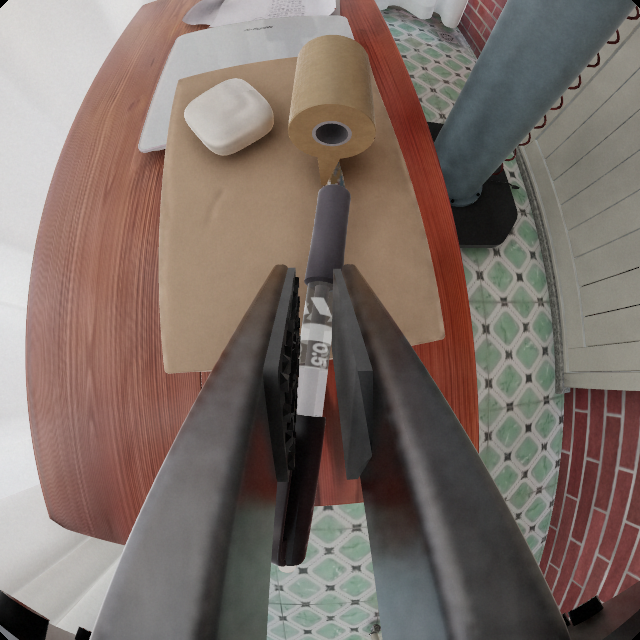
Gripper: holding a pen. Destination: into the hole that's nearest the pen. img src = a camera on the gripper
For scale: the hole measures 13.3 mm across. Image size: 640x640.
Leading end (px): (338,162)
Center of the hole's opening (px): (331,134)
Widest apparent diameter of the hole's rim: 33 px
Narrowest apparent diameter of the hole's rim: 21 px
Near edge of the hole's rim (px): (331,123)
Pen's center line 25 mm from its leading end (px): (332,212)
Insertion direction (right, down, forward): [0.03, -0.99, 0.13]
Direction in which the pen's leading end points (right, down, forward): [0.12, -0.96, 0.24]
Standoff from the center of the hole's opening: 14 mm
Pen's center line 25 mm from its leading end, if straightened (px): (338,217)
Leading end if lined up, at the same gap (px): (331,159)
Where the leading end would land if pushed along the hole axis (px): (339,137)

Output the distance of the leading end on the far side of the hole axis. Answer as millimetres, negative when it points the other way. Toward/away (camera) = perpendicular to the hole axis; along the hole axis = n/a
+2

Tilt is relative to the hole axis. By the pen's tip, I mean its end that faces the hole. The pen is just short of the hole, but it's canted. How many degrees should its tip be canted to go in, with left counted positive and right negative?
+5.0°

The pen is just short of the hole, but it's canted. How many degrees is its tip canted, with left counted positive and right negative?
-5.0°

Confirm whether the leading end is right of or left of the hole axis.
Right

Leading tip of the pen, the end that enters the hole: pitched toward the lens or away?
Away

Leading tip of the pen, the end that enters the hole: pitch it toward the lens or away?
Toward the lens
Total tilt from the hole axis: 8.3°
